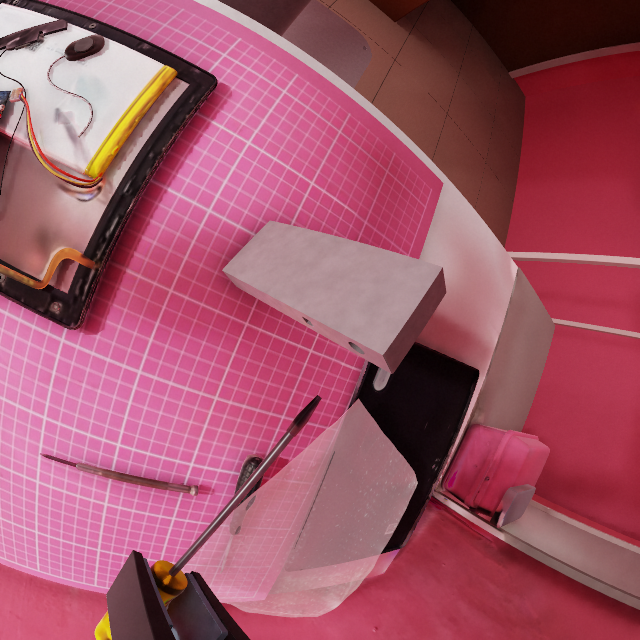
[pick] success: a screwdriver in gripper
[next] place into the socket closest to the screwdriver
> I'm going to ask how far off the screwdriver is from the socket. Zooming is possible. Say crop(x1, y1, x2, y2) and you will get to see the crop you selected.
crop(260, 300, 410, 450)
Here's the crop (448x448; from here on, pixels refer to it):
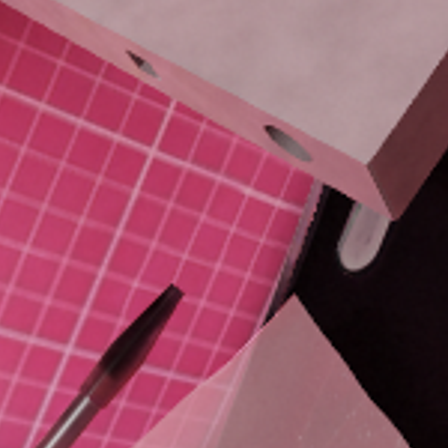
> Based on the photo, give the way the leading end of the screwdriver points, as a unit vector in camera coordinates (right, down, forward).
[0.60, -0.76, 0.23]
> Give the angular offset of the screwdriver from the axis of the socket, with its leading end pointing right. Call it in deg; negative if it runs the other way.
-1
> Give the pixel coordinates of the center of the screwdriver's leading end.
x=178, y=288
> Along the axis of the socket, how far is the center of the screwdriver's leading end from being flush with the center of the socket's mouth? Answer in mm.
23 mm
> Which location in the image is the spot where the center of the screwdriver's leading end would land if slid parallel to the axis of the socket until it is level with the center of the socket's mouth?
x=291, y=140
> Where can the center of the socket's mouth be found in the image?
x=288, y=144
